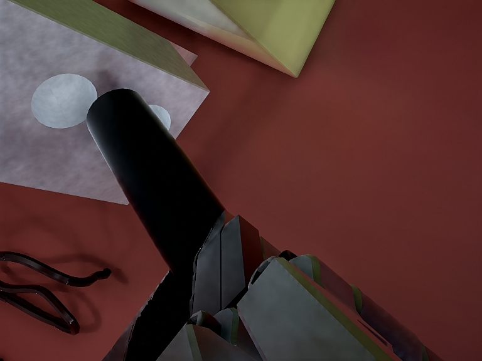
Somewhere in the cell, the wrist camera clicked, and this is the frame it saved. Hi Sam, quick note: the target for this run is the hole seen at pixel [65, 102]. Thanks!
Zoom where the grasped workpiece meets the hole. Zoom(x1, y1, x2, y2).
zoom(0, 0, 290, 290)
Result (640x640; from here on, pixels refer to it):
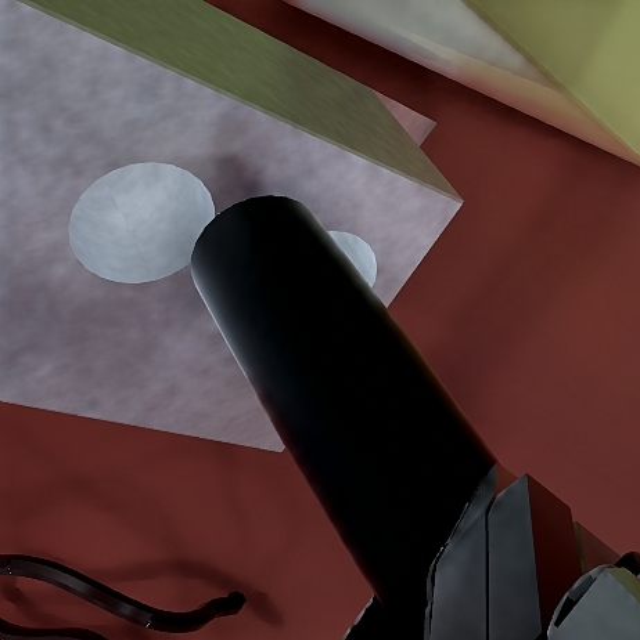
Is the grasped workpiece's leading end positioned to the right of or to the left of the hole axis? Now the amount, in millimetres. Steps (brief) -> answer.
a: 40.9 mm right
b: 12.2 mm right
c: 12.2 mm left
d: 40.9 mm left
Leading end at (256, 251), hole at (144, 225)
Gap along the axis ≈ 17.2 mm
Pushed straight in, it lands at (216, 185)
Its miss has a component of 82.4 px right
Scale that way ≈ 6.75 px/mm
Offset = 82.4 / 6.75 = 12.2 mm
Answer: b
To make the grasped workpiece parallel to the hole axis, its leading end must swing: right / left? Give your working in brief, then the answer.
Leading end at (256, 251)
50 mm back along its center line: (415, 490)
If it were straight, that would be at (405, 496)
The difference has a component of 12.0 px right
At about 8.58 px/mm, that's 12.0 / 8.58 = 1.4 mm
Its tail end leans asin(1.4 / 50) = 2° that way, so its leading end points left
Answer: right
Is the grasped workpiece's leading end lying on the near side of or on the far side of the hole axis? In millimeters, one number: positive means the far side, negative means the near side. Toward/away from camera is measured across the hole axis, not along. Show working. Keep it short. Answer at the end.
Leading end at (256, 251), hole at (144, 225)
Gap along the axis ≈ 17.2 mm
Pushed straight in, it lands at (216, 185)
Its miss has a component of 3.4 px to the near side
Scale that way ≈ 5.47 px/mm
Offset = 3.4 / 5.47 = 0.6 mm
Answer: -0.6
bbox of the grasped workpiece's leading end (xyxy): [188, 191, 320, 306]
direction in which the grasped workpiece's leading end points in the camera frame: [-0.51, -0.64, 0.57]
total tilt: 2 degrees
